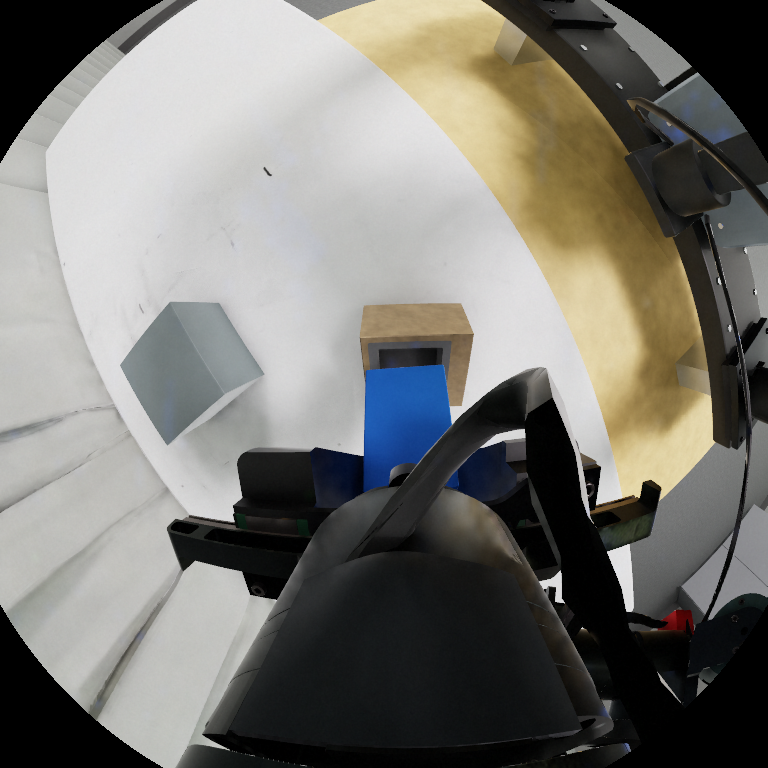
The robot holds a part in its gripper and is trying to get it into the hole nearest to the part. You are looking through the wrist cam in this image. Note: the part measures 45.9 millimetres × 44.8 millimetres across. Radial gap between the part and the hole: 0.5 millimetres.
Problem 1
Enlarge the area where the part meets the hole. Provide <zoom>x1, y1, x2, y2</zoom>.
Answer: <zoom>260, 260, 510, 510</zoom>
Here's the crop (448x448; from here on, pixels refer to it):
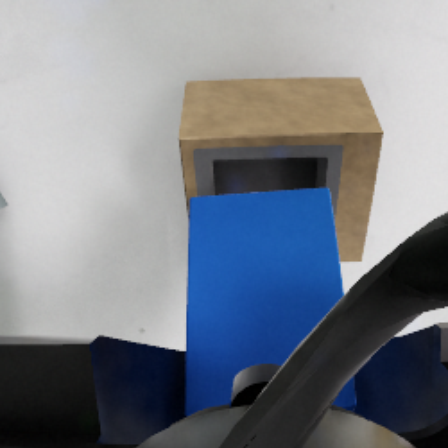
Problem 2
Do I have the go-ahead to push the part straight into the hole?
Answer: No. Swing the part's rear end 14° towards the camera, pivoting on its leading end. Twist it 4° clockwise, as seen from its rear end. Move the part 2.7 mm right and 13.9 mm away from the camera. Then push it straight in.
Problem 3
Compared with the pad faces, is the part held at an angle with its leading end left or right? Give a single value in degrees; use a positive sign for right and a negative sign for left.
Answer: 0
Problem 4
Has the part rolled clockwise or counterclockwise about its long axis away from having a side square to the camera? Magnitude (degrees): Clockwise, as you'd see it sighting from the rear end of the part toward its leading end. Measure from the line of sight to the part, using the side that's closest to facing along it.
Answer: 1° counterclockwise
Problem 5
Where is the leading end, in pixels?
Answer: (262, 230)
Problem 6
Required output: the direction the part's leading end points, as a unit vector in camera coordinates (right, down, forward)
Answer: [-0.01, -0.83, 0.55]
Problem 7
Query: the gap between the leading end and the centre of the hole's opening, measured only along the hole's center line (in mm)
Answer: 29.3
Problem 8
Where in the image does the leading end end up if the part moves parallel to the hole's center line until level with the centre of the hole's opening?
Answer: (259, 178)
